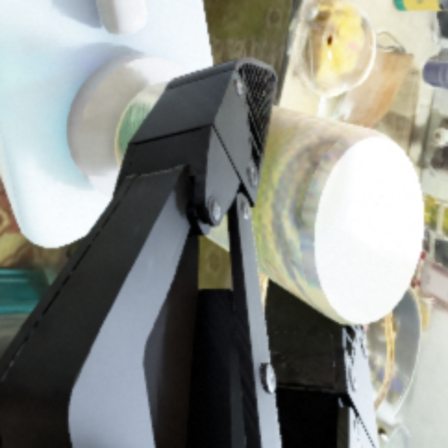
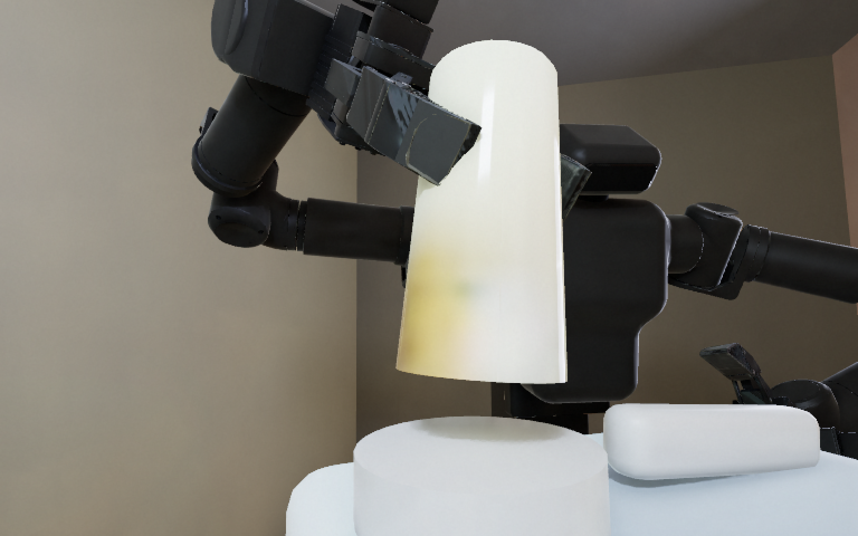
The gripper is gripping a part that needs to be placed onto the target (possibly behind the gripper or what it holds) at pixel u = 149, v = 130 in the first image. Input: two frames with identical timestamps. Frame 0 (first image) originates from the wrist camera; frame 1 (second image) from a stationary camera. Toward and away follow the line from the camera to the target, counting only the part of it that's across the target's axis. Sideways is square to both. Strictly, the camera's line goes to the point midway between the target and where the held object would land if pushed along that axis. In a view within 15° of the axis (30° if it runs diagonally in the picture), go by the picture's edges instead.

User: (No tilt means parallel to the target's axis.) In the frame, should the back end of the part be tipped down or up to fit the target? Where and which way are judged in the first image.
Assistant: down
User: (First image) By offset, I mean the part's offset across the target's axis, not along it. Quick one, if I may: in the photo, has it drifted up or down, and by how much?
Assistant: Up, 1 mm
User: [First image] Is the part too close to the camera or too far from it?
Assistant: Too close
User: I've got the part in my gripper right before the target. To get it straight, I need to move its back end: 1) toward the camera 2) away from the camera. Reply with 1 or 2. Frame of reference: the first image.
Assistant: 2
